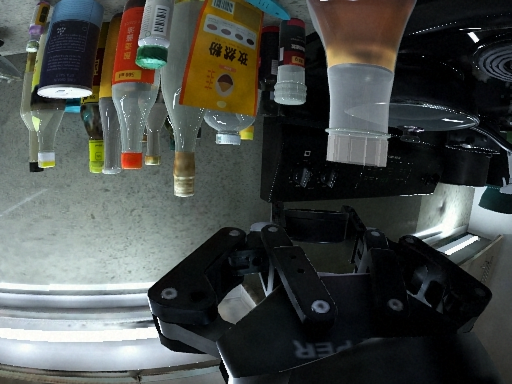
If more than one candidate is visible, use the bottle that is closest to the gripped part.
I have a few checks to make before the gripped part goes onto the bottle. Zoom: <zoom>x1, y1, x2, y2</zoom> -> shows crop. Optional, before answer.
<zoom>210, 110, 400, 300</zoom>
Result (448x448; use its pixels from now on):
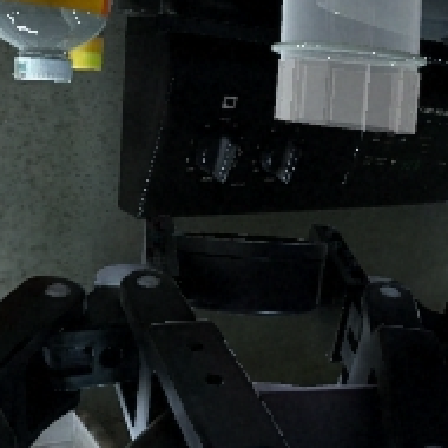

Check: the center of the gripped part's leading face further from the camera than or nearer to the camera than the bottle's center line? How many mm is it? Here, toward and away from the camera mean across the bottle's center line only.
Can't tell exactly from this view: somewhere between 16.0 mm nearer and 14.0 mm further. I'd look again from closer, or from another side.

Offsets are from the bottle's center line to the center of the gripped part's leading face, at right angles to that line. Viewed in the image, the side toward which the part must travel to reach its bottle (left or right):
Right

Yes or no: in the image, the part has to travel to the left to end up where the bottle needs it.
No

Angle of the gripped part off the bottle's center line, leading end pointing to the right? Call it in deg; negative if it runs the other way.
-3

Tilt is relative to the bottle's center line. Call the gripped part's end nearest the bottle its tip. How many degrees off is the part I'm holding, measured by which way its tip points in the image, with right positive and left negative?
-3°

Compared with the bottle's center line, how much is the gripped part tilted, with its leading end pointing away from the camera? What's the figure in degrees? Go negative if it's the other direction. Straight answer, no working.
11

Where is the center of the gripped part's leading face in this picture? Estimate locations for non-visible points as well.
[248, 237]

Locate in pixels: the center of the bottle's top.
[345, 125]

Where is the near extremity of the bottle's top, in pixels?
[350, 128]

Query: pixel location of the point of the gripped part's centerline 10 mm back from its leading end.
[245, 275]

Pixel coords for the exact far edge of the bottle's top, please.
[340, 122]

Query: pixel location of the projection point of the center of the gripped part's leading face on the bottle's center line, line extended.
[330, 248]

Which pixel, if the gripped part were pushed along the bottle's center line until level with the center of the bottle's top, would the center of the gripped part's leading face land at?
[260, 116]

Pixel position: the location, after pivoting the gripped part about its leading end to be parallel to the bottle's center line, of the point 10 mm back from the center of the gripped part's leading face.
[244, 273]

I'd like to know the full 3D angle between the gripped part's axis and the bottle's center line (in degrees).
11
